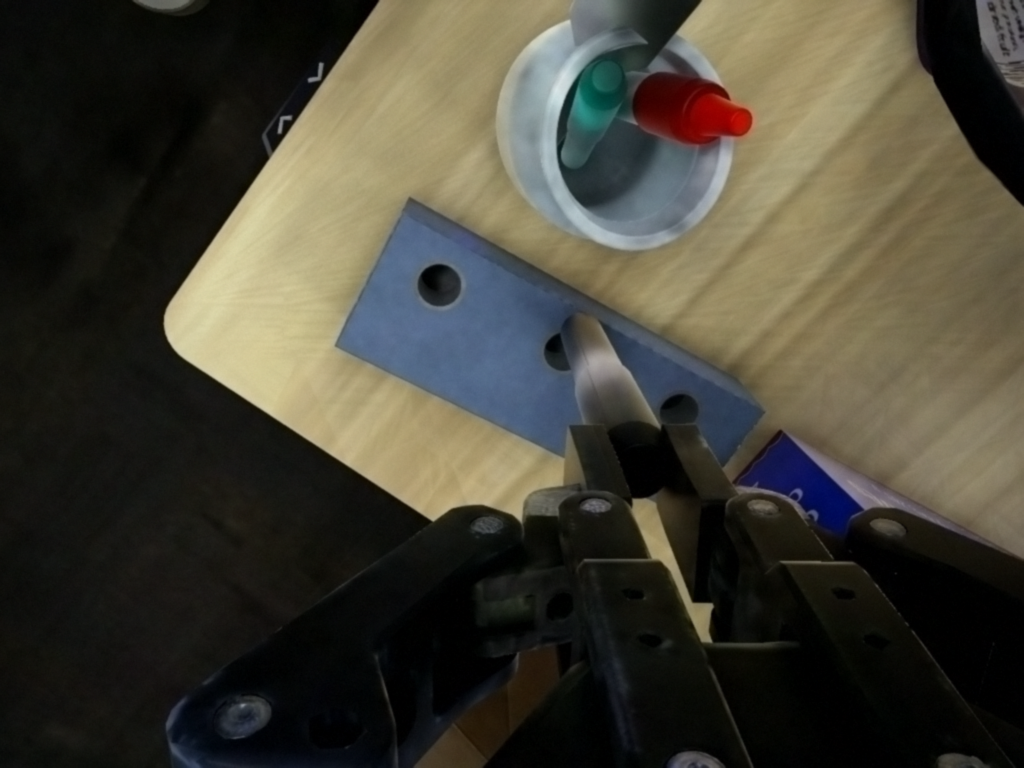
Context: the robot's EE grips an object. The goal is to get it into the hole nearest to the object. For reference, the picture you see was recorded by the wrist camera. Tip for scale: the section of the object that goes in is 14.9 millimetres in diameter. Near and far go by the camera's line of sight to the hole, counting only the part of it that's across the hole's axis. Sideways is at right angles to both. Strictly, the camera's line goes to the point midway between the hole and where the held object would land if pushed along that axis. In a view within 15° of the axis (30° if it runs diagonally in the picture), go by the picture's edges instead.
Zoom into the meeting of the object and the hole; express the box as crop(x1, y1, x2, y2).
crop(460, 260, 650, 450)
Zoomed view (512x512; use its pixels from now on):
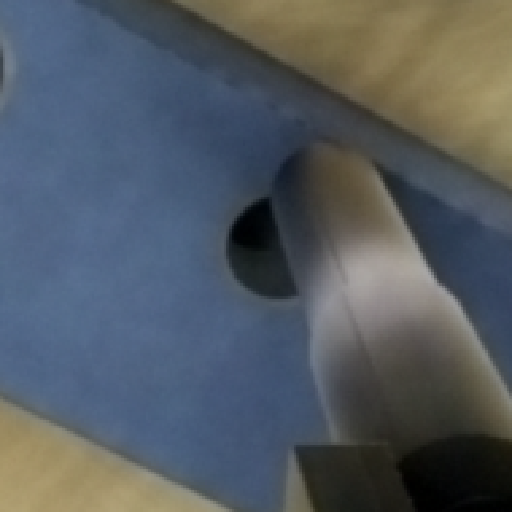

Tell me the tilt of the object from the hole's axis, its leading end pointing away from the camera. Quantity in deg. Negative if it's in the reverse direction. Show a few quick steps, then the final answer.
If it were straight, the object would be seen about 21° from end-on
It's seen about 16° from end-on
Its back end leans 21 - 16 = 5° nearer to the camera, so its leading end points further from the camera
Final answer: 5

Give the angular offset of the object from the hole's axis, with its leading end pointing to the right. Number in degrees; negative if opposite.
0

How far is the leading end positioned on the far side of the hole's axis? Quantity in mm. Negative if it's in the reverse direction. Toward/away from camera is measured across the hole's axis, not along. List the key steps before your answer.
Leading end at (325, 194), hole at (282, 247)
Gap along the axis ≈ 6.0 mm
Pushed straight in, it lands at (319, 180)
Its miss has a component of 48.5 px nearer to the camera
Scale that way ≈ 6.76 px/mm
Offset = 48.5 / 6.76 = 7.2 mm
Final answer: -7.2

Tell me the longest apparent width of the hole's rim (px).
113

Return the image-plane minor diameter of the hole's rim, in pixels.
104

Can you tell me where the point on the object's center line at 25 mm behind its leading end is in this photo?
(347, 245)

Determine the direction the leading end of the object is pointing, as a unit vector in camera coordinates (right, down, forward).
[-0.02, -0.31, 0.95]

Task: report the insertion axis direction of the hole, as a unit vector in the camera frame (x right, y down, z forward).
[-0.06, -0.39, 0.92]

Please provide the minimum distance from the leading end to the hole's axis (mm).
10.8
